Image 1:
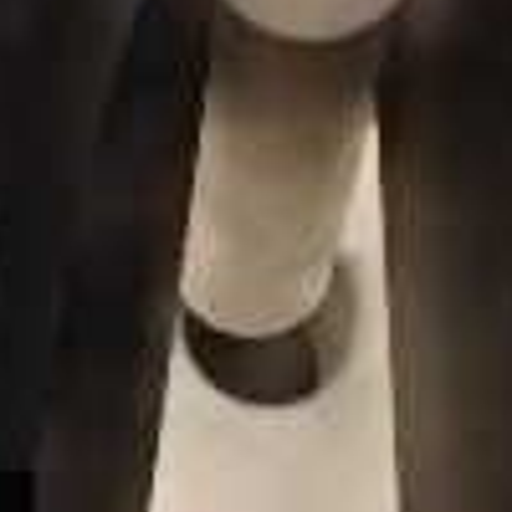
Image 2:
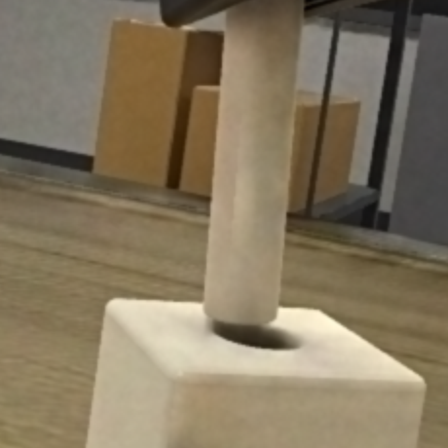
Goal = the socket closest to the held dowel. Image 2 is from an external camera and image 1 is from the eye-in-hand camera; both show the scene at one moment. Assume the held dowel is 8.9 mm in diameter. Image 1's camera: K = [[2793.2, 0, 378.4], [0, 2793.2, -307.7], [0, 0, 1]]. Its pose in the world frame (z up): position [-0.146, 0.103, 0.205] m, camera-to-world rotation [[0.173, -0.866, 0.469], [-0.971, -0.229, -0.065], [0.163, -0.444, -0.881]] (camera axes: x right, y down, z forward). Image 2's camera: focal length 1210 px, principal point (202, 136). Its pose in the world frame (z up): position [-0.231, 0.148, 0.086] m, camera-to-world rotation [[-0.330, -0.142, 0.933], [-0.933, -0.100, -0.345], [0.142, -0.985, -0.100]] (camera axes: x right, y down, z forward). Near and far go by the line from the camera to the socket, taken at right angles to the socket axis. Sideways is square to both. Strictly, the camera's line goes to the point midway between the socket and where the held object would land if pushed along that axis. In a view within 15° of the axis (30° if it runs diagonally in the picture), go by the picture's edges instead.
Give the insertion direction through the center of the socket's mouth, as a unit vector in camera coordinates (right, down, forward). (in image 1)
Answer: [-0.16, 0.44, 0.88]

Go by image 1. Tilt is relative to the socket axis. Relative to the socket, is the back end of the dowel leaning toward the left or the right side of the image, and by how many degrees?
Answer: Toward the left side, 4 degrees

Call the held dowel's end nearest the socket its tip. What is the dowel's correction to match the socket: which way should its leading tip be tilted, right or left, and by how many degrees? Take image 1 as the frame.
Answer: Left, 4 degrees

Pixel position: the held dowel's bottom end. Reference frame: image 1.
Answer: (252, 260)

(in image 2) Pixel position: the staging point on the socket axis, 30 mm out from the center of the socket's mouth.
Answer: (296, 82)

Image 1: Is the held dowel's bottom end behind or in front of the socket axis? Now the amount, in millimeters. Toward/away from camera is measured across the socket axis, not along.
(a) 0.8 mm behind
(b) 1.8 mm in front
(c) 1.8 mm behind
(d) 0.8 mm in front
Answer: c

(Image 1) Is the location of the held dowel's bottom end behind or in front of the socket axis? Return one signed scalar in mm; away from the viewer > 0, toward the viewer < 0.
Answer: 1.8

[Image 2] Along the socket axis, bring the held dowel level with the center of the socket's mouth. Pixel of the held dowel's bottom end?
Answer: (238, 327)

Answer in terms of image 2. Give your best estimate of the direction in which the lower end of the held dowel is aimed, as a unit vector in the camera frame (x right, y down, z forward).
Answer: [-0.08, 0.99, 0.13]

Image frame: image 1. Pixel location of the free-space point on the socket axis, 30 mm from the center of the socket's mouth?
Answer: (353, 155)

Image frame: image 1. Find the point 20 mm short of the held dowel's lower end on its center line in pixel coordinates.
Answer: (272, 149)

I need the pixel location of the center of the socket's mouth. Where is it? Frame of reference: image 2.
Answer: (258, 334)

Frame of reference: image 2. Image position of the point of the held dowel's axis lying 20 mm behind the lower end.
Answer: (253, 149)

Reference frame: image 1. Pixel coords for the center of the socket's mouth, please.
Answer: (270, 314)

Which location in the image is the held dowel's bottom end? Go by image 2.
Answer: (239, 315)

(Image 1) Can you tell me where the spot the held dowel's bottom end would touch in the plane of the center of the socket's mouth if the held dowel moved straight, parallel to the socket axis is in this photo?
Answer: (249, 267)

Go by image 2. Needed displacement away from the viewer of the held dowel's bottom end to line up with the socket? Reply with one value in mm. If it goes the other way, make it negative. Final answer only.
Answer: -1.5

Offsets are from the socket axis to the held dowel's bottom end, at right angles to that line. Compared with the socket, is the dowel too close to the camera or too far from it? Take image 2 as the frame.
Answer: Too far

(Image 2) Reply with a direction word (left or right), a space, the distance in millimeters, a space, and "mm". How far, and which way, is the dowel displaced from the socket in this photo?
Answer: left 2.5 mm

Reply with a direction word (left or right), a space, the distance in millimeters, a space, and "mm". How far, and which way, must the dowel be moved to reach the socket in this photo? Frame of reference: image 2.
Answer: right 2.5 mm
